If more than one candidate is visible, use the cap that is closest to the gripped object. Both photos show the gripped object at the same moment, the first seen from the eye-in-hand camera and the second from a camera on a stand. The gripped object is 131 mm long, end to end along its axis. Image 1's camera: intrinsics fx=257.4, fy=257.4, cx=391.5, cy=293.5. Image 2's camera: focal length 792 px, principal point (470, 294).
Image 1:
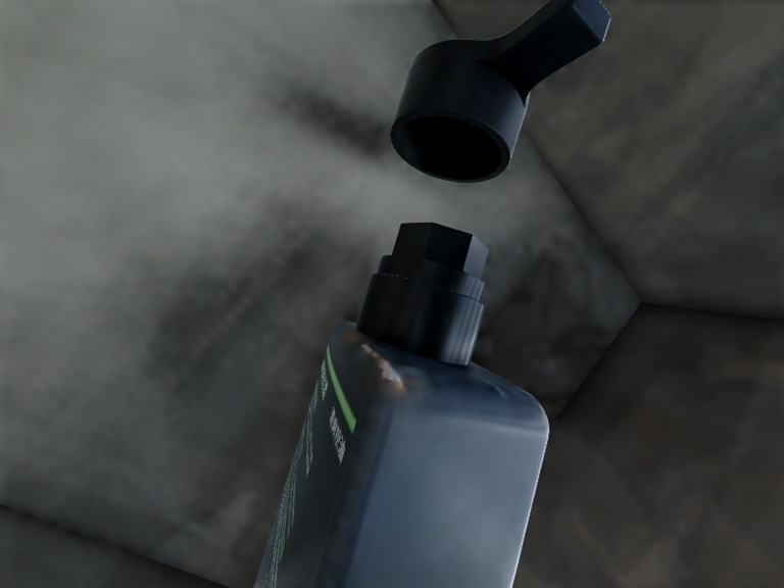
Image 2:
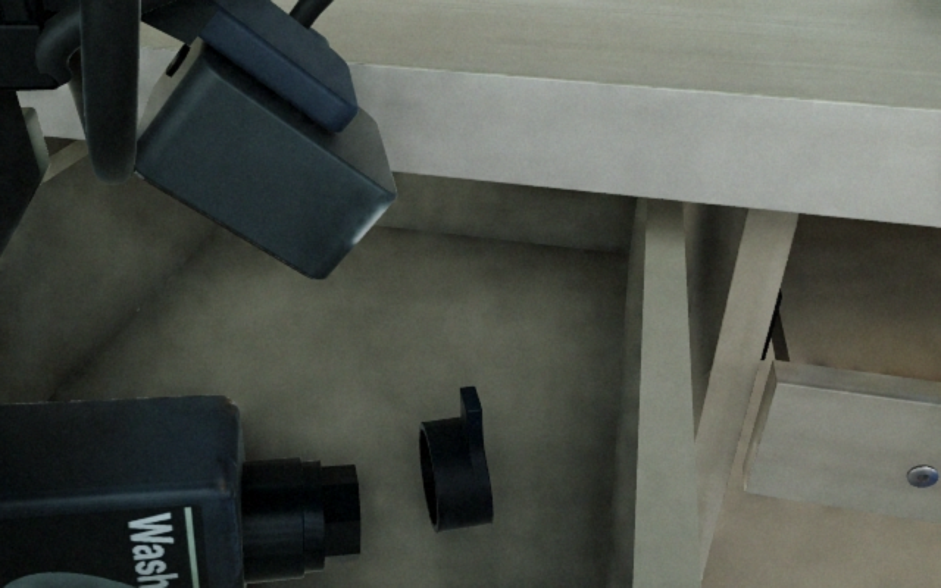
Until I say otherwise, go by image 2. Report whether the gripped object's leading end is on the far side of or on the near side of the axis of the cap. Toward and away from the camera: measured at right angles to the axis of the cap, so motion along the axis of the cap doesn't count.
Near side
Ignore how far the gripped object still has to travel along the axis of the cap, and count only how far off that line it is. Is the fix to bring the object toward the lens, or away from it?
Away from the lens, 2.7 mm.
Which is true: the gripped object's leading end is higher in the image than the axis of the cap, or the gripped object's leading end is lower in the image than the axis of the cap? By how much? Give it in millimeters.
Lower, 6.2 mm
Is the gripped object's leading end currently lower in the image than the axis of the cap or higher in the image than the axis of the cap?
Lower
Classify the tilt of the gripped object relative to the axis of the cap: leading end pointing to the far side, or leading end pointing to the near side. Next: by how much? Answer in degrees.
Far side, 3°
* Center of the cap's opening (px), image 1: (447, 153)
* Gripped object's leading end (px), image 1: (440, 241)
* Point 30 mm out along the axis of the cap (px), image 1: (412, 267)
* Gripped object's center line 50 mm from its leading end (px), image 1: (388, 423)
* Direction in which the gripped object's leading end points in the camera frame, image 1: [0.28, -0.96, 0.06]
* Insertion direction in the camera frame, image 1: [0.29, -0.96, -0.03]
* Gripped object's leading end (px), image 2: (356, 512)
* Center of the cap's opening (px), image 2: (428, 477)
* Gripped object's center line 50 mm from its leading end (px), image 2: (157, 528)
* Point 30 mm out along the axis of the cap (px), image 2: (318, 494)
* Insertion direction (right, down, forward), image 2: [0.97, -0.11, 0.20]
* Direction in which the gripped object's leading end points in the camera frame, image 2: [0.97, -0.02, 0.23]
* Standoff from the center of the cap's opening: 20.7 mm
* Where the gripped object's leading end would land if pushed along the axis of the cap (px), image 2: (432, 499)
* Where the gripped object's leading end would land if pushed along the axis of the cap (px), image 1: (463, 167)
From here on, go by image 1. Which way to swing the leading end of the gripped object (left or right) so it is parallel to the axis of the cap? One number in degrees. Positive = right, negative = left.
1
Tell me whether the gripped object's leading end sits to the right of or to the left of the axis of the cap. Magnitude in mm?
Right, 5.1 mm
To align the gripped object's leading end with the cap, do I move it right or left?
Left
